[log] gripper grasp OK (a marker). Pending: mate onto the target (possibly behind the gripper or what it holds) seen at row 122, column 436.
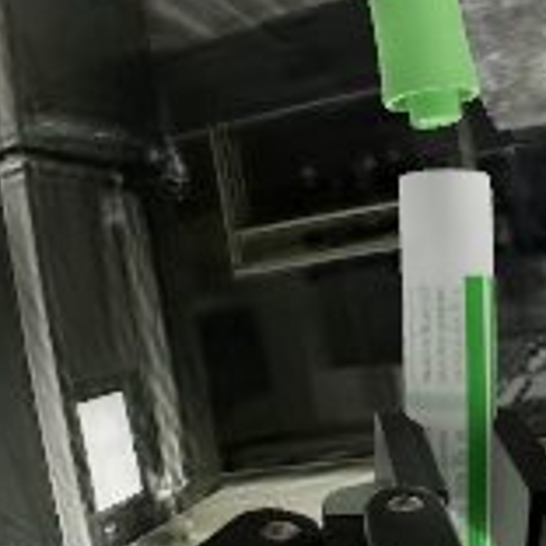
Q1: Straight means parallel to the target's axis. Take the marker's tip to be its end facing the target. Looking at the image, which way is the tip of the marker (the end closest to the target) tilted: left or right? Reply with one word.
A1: right
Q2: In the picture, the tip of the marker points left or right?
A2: right
